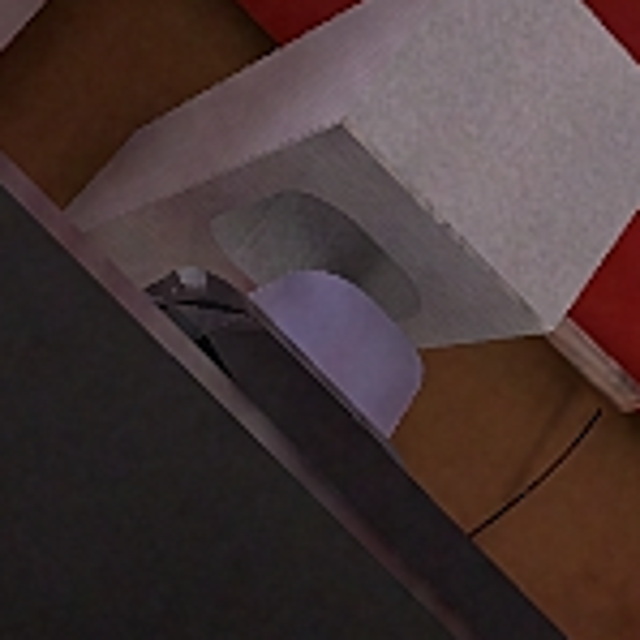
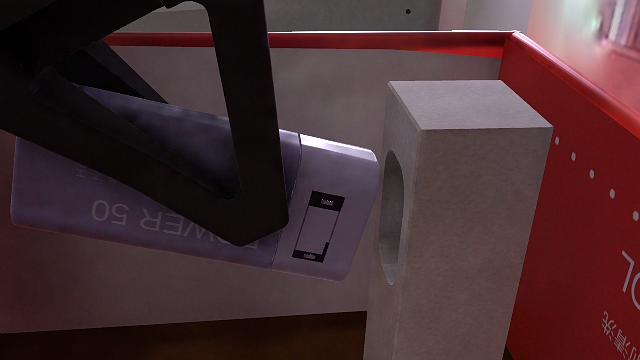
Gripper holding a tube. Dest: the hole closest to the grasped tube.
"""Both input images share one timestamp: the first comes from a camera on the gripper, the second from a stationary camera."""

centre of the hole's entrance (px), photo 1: [311, 265]
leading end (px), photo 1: [302, 352]
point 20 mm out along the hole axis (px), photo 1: [215, 386]
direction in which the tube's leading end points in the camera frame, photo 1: [0.46, -0.66, 0.60]
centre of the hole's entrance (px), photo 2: [390, 218]
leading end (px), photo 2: [356, 216]
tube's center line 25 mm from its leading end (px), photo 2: [264, 198]
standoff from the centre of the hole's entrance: 11 mm
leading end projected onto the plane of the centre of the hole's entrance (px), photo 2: [395, 215]
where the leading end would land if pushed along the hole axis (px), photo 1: [352, 288]
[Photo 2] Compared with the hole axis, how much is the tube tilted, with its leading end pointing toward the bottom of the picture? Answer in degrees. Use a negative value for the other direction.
13
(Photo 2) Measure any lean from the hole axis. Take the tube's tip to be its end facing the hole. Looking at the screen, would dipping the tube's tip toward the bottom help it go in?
No
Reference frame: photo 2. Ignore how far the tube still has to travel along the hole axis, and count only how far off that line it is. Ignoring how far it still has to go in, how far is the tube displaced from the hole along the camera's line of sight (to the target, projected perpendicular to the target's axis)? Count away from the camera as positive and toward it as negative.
-6 mm
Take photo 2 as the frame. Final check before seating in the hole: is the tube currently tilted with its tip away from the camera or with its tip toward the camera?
It is tilted with its tip 6° away from the camera.
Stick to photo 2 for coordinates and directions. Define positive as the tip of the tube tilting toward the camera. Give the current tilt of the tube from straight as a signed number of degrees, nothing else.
-6
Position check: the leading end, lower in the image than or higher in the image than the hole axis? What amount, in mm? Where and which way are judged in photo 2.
1 mm higher
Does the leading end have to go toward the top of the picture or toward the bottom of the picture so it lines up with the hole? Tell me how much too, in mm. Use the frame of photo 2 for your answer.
1 mm down
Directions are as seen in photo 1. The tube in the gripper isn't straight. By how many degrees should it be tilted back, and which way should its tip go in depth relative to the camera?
14°, tip toward the camera
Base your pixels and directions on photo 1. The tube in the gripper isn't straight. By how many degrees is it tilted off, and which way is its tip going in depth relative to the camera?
14°, tip away from the camera
